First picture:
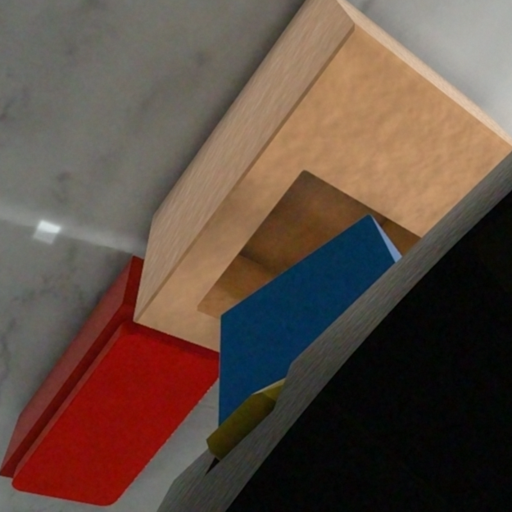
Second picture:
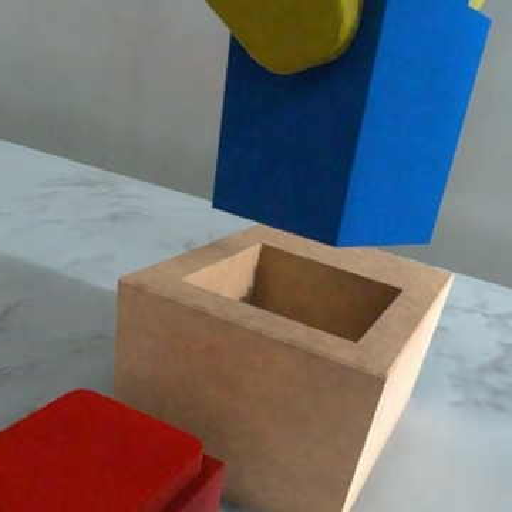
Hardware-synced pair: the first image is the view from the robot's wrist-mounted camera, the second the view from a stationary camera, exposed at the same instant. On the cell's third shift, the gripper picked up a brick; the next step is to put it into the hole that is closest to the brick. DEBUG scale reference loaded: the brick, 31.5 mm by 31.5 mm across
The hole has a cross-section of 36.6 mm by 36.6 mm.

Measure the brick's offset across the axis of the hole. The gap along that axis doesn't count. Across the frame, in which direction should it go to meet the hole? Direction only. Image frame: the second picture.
left
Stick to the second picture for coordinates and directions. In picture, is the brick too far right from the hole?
Yes
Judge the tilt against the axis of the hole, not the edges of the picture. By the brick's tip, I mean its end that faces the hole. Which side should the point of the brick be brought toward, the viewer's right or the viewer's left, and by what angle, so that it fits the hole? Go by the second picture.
The viewer's left, 2°
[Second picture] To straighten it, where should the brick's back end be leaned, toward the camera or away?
It should be leaned toward the camera.
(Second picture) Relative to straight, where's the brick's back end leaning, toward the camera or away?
It's leaning away from the camera.
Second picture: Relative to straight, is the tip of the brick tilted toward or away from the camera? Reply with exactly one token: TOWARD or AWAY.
TOWARD
